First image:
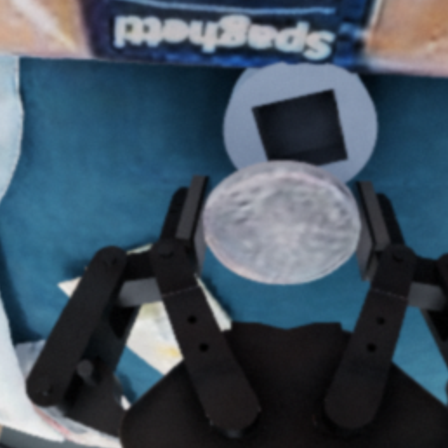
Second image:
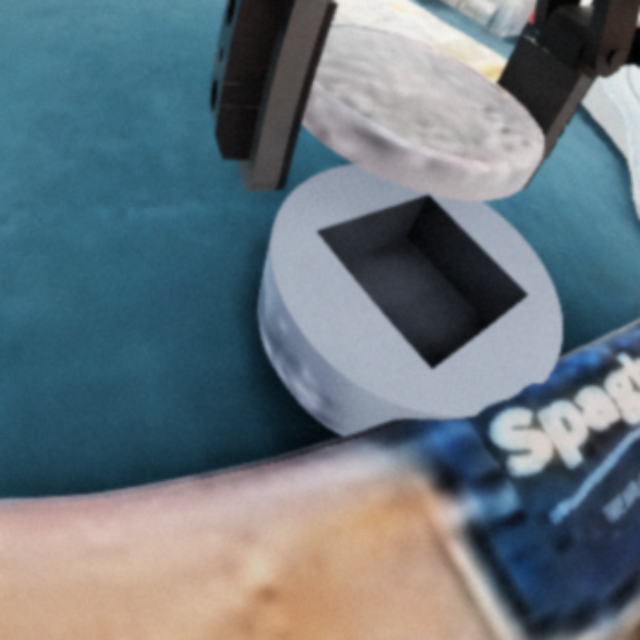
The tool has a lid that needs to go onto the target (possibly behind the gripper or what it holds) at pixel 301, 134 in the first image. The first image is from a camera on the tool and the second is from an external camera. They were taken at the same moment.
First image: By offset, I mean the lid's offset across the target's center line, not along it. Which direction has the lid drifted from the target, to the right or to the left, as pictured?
It has drifted to the left.

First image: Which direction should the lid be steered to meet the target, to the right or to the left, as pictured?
It should be steered to the right.

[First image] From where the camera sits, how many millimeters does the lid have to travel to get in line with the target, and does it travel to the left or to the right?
10.1 mm, to the right

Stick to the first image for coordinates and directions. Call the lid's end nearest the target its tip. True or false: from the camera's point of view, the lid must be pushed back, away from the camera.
False

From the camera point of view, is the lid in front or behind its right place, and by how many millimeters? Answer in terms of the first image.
Behind, 32.6 mm
